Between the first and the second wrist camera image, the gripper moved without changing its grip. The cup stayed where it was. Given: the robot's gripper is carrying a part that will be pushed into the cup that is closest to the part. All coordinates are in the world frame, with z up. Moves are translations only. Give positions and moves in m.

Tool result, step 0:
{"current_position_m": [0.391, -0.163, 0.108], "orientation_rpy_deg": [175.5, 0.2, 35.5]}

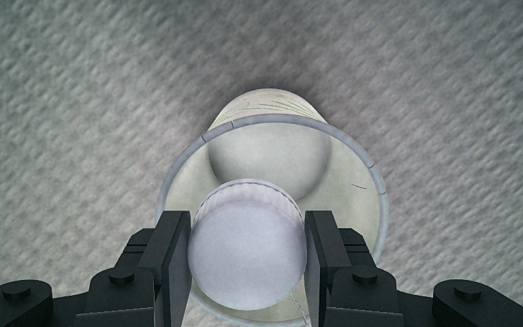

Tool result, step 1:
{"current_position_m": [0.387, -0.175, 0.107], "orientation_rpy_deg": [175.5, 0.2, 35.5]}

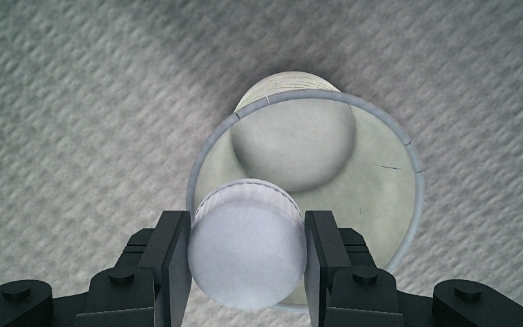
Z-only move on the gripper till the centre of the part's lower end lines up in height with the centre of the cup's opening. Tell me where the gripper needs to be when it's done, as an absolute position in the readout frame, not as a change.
[0.387, -0.175, 0.096]

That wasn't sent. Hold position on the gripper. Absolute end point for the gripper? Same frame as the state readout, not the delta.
[0.387, -0.175, 0.107]

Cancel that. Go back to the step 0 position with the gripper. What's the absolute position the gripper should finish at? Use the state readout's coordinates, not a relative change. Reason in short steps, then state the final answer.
Now at [0.387, -0.175, 0.107]
Move by [0.004, 0.012, 0.001]
x: 0.387 + 0.004 = 0.391
y: -0.175 + 0.012 = -0.163
z: 0.107 + 0.001 = 0.108
Answer: [0.391, -0.163, 0.108]
